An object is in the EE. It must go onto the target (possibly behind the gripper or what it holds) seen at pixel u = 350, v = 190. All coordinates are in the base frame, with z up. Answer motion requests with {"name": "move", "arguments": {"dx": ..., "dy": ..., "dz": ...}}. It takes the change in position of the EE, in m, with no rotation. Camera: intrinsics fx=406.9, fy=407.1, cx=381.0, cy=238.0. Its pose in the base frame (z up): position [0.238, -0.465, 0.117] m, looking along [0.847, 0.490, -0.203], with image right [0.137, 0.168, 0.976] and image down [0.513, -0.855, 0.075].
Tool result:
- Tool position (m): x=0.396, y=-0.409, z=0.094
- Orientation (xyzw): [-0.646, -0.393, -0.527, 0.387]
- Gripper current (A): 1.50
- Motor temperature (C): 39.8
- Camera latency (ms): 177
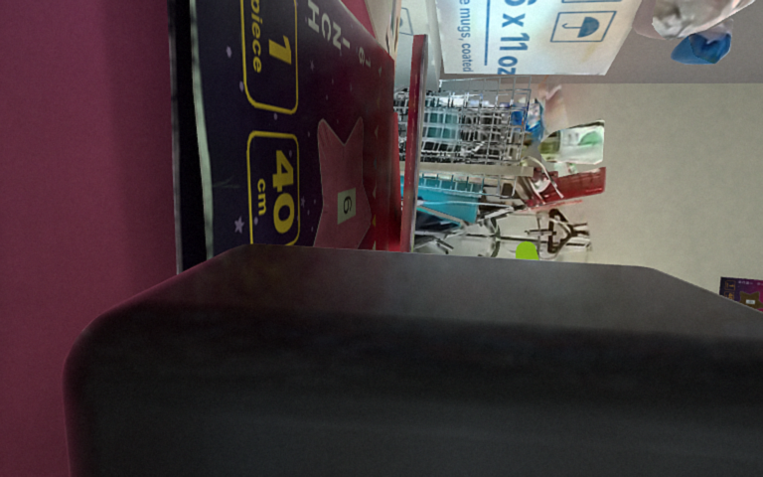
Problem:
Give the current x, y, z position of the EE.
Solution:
x=0.396, y=-0.409, z=0.094
